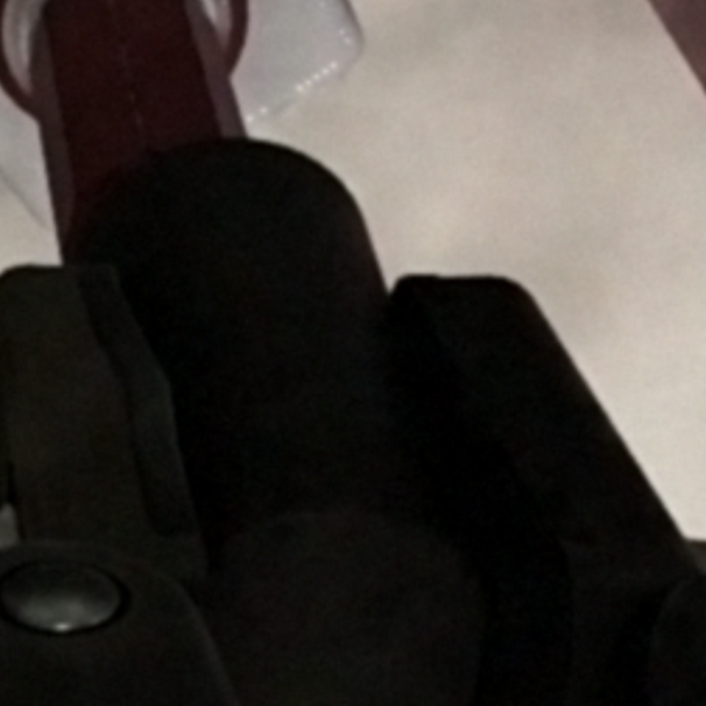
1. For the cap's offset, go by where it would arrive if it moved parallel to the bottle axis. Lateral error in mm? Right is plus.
2.7 mm
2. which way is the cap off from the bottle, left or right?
right
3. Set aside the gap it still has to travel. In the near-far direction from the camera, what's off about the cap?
It's too near the camera.
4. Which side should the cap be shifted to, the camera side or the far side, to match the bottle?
The far side, 1.8 mm.
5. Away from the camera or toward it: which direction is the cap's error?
Toward the camera.
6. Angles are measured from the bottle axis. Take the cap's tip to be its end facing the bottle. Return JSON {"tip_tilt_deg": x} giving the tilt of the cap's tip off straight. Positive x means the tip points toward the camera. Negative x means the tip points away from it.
{"tip_tilt_deg": 4}
